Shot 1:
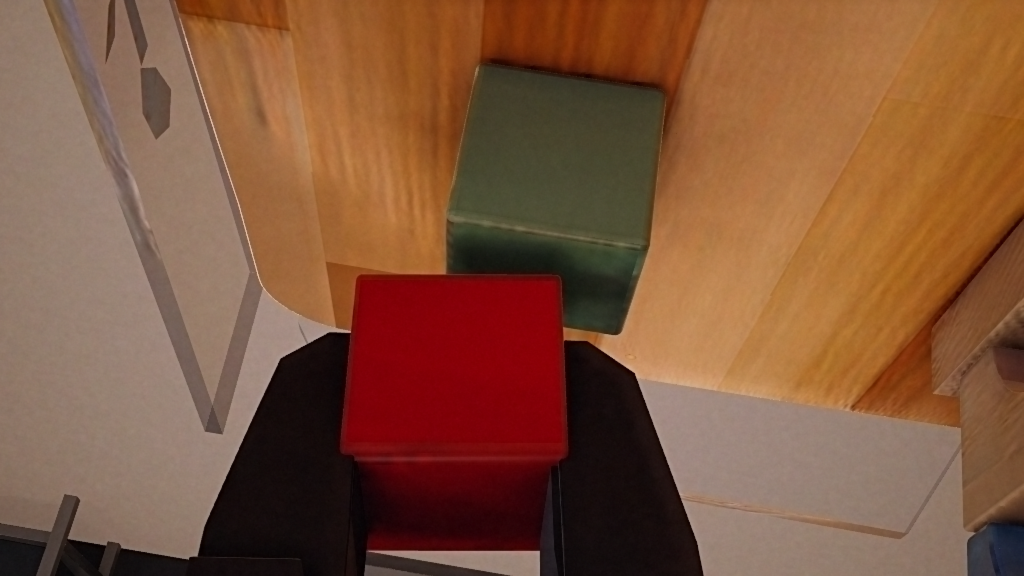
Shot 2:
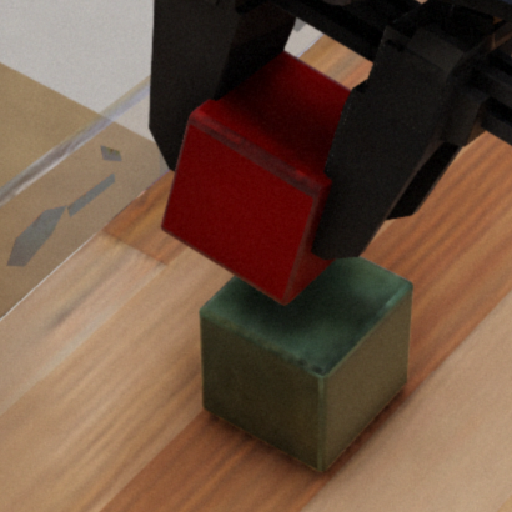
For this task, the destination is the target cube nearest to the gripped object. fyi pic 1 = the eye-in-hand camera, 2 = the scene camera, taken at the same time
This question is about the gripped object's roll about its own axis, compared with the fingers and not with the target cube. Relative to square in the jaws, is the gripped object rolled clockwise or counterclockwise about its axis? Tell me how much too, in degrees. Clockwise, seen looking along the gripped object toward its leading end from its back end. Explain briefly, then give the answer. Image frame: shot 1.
Across its leading end, its midline runs from [365, 329] to [555, 330]
Square in the fingers, that would run from [365, 328] to [555, 331]
So it's rolled about 1° counterclockwise
So: 1 deg counterclockwise
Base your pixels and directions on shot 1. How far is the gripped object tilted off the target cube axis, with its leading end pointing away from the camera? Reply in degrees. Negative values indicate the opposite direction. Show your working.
If it were straight, the gripped object would be seen about 65° from end-on
It's seen about 56° from end-on
Its back end leans 65 - 56 = 9° toward the camera, so its leading end points away from the camera
So: 9
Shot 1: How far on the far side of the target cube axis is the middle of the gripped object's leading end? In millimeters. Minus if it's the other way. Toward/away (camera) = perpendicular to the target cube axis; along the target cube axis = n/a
0.0
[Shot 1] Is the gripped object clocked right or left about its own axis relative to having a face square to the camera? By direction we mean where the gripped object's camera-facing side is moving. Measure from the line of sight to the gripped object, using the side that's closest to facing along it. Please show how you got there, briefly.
Across its leading end, its midline runs from [365, 329] to [555, 330]
Square to the camera, that would run from [365, 328] to [555, 332]
So it's rolled about 2° left
So: left
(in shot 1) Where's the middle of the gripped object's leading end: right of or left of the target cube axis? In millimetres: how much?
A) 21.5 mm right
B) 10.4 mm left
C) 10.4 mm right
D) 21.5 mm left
B
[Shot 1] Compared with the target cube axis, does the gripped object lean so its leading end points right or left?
left
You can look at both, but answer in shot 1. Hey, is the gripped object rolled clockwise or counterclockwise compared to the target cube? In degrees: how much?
2 deg counterclockwise
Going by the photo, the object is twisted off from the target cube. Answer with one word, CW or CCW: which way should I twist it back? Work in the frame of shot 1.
CW
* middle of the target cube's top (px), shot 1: [539, 282]
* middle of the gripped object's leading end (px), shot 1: [460, 330]
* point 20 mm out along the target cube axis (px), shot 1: [519, 402]
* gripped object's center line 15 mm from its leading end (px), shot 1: [458, 418]
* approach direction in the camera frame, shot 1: [0.15, -0.87, 0.47]
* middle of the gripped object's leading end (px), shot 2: [263, 232]
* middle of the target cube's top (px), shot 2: [307, 294]
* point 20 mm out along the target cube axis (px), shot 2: [308, 218]
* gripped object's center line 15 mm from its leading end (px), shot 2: [281, 173]
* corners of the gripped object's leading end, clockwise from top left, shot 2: [157, 232], [245, 158], [367, 231], [283, 310]
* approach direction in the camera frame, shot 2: [-0.06, 0.70, 0.71]
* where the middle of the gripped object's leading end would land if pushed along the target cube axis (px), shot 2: [263, 270]
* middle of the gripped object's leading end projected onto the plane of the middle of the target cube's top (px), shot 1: [472, 270]
